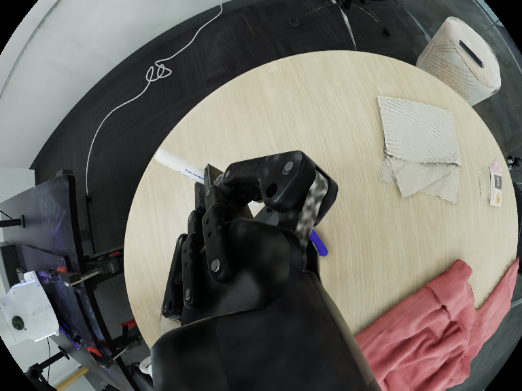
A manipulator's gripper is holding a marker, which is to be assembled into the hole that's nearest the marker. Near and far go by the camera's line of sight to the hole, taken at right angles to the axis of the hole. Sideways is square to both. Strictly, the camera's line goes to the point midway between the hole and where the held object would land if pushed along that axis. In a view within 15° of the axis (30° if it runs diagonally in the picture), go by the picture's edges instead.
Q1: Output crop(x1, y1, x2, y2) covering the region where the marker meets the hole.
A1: crop(240, 170, 340, 270)
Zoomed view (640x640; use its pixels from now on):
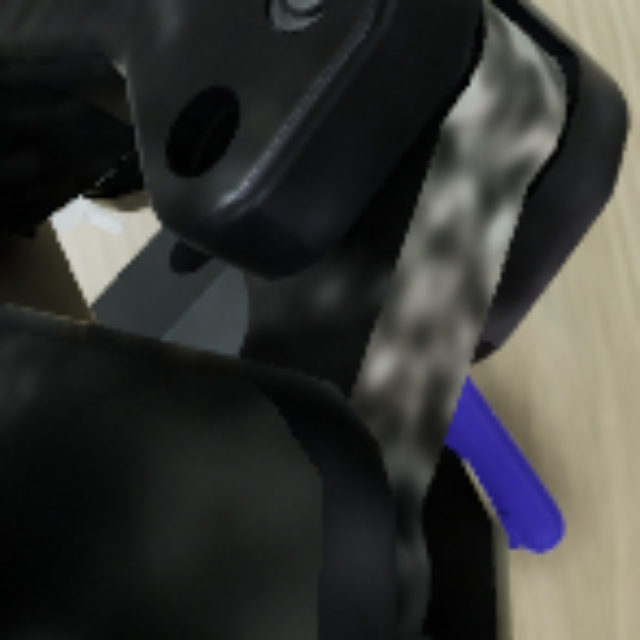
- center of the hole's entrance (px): (198, 244)
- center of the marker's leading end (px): (122, 228)
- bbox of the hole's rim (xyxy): [169, 214, 229, 274]
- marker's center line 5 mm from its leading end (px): (97, 215)
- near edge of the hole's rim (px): (213, 257)
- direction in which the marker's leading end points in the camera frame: [0.72, 0.39, 0.58]
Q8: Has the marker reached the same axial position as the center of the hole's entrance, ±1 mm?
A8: no
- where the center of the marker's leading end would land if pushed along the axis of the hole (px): (207, 308)
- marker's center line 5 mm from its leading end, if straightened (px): (100, 207)
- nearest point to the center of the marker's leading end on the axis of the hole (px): (119, 166)
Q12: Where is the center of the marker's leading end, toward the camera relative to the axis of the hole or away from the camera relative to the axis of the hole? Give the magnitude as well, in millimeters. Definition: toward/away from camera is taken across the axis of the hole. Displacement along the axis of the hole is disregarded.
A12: 15.9 mm toward
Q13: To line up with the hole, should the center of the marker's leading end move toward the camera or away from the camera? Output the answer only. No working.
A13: away
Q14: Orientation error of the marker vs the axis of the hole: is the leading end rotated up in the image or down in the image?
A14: up
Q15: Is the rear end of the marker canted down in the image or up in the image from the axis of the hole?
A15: down
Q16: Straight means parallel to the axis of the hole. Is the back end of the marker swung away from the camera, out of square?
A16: No
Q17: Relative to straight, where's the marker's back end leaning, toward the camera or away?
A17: It's leaning toward the camera.
